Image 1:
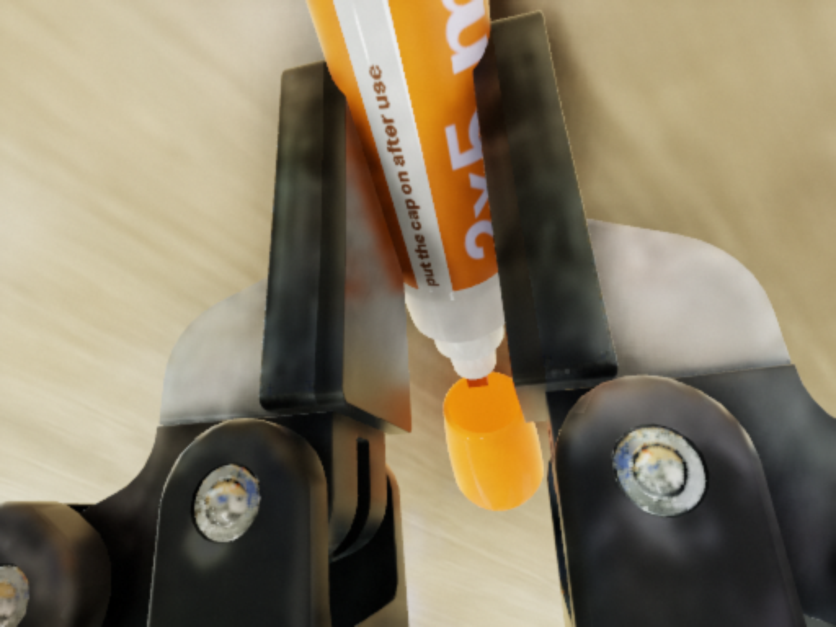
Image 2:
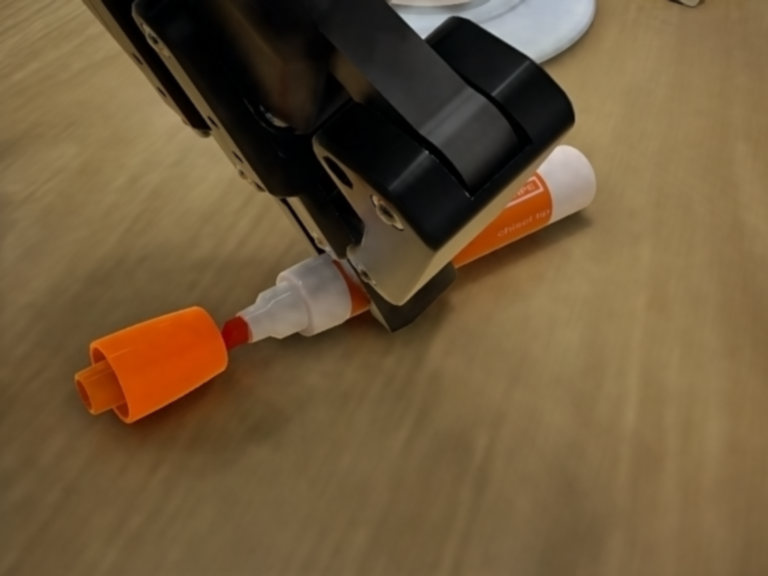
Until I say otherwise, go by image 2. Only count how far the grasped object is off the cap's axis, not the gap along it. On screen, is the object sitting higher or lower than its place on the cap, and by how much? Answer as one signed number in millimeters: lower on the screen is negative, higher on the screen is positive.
-2 mm
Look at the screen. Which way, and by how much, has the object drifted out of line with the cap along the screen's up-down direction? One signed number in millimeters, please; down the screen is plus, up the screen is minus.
+2 mm
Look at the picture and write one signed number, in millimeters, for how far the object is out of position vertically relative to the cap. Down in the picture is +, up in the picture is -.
+2 mm
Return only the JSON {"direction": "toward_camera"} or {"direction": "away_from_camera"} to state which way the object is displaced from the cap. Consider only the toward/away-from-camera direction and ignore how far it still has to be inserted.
{"direction": "away_from_camera"}
